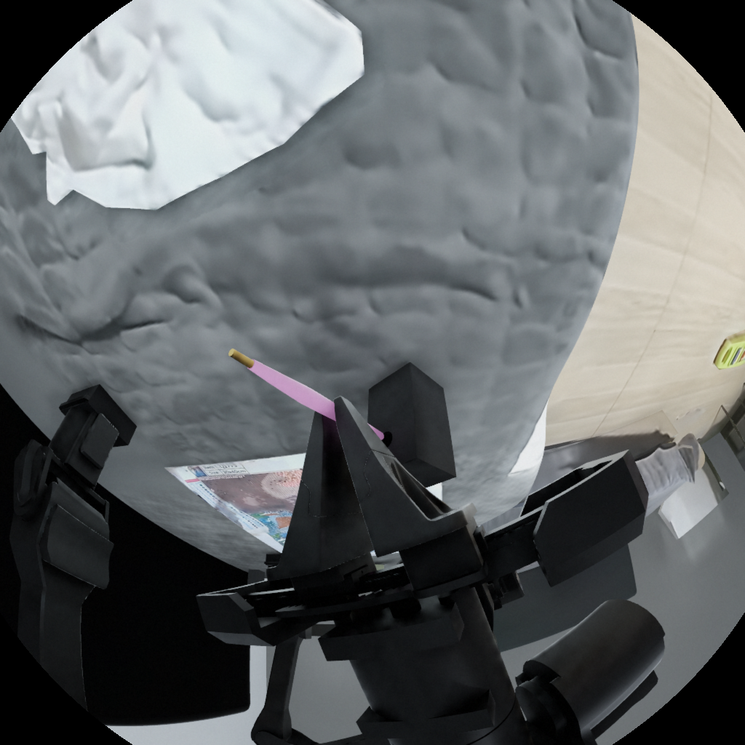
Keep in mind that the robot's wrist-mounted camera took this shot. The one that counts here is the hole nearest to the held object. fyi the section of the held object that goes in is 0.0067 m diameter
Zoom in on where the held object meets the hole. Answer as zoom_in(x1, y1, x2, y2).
zoom_in(340, 390, 440, 490)
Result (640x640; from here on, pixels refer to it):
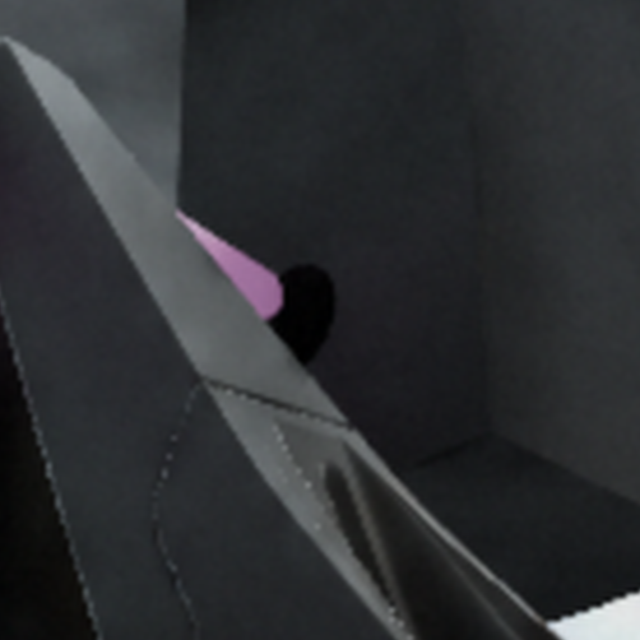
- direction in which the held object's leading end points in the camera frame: [0.40, 0.38, 0.84]
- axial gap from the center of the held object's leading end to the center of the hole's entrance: 0.0020 m
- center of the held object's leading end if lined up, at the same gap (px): (276, 314)
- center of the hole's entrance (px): (290, 321)
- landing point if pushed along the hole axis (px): (273, 304)
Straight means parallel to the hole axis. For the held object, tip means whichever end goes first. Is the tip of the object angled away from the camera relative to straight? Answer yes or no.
yes
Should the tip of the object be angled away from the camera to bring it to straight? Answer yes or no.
no
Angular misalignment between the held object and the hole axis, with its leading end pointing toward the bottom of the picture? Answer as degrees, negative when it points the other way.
0
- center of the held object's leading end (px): (259, 297)
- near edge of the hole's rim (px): (325, 339)
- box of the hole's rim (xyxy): [246, 264, 336, 379]
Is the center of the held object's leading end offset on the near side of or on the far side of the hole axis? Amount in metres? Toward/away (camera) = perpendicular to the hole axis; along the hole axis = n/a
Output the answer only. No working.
far side, 0.0036 m
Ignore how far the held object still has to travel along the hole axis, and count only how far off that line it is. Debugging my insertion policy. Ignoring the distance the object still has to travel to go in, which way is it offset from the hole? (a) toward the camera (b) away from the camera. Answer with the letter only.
b
